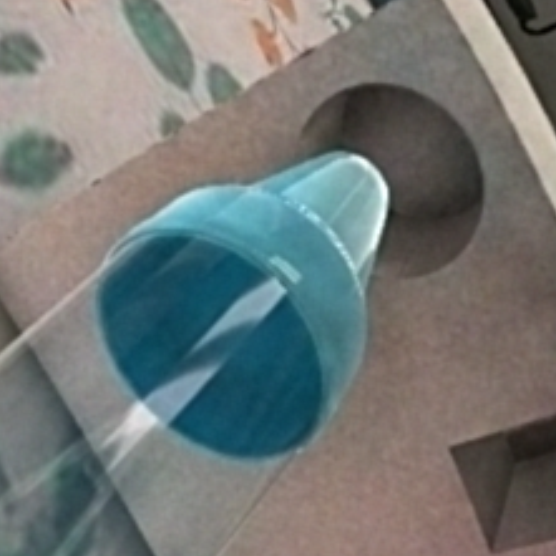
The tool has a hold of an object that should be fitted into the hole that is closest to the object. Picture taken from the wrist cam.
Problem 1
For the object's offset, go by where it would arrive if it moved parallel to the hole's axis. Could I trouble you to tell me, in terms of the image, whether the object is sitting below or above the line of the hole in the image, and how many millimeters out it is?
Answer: Above, 1.2 mm

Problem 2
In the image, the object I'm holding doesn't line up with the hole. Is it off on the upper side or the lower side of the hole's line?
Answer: upper

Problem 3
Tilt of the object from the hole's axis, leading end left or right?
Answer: right

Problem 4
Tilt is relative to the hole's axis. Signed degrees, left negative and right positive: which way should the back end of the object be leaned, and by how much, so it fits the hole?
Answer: +4°

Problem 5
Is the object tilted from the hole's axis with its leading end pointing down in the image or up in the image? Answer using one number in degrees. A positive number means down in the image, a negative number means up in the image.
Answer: -11

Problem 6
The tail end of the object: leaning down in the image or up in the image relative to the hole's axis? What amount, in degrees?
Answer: 11 degrees down

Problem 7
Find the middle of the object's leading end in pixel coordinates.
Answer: (350, 189)

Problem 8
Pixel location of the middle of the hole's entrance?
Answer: (387, 182)

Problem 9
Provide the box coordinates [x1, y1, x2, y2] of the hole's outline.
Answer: [293, 83, 483, 278]

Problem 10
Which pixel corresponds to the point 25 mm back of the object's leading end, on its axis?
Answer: (282, 268)

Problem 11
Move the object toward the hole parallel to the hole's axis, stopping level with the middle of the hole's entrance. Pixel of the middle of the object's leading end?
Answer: (369, 167)

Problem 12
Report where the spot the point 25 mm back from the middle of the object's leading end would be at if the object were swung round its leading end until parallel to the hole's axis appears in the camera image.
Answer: (303, 243)
